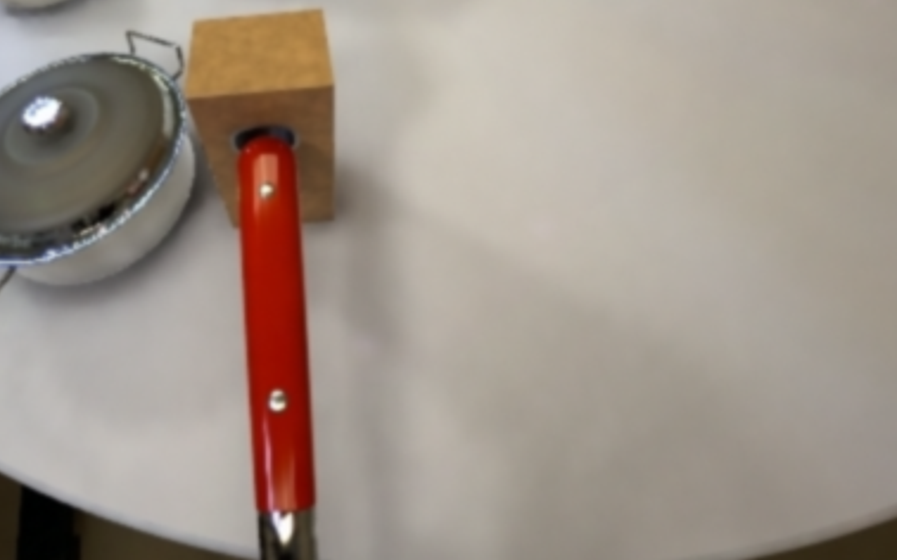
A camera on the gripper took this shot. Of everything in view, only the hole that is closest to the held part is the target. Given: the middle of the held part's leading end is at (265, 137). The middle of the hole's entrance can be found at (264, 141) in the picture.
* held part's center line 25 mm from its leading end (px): (270, 219)
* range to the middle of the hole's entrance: 15.1 cm
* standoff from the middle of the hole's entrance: 0.14 cm
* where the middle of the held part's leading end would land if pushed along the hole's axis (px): (265, 134)

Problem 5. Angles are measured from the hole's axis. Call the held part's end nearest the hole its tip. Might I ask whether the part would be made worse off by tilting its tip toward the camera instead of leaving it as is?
Yes

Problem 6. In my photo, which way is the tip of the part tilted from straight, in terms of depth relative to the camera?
Toward the camera

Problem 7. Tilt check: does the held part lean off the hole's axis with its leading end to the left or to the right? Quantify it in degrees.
2° left
